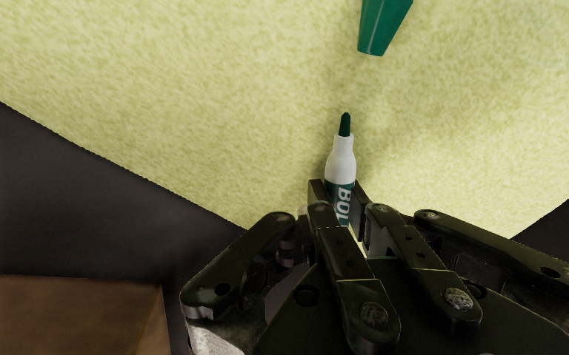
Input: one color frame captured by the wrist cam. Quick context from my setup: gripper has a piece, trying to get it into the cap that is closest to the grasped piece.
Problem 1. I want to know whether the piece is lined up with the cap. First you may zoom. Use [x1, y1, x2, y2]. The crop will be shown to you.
[260, 0, 440, 180]
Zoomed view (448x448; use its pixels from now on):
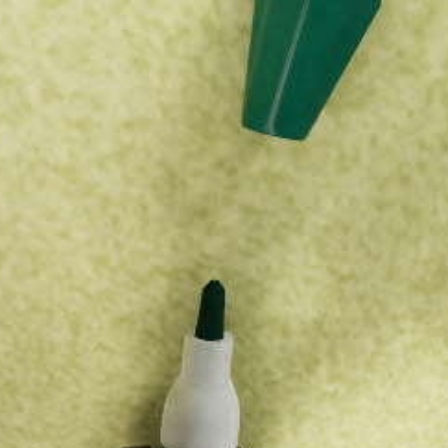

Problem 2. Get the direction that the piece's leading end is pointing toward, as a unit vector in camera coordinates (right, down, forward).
[0.00, -0.88, -0.47]

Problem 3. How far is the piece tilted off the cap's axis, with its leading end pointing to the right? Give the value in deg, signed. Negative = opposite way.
-11

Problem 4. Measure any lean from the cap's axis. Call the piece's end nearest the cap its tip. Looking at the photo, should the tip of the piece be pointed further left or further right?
It should be pointed further right.

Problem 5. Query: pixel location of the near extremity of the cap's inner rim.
[271, 135]

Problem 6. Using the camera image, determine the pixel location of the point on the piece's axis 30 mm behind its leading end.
[201, 412]

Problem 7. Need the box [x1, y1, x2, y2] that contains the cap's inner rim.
[243, 126, 301, 140]

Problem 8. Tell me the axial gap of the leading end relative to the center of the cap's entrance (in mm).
28.5 mm

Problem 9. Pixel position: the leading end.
[214, 280]

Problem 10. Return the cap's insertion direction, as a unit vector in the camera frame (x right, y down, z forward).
[0.18, -0.83, -0.52]

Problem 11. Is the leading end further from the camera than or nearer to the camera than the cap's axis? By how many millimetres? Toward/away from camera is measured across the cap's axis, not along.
Hard to tell from this view: somewhere between 13.0 mm nearer and 4.0 mm further. A closer look or another angle would help.

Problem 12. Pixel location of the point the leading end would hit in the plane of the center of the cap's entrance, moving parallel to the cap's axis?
[261, 131]

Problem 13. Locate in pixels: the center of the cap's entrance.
[272, 133]

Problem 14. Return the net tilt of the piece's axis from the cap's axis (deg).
11 deg
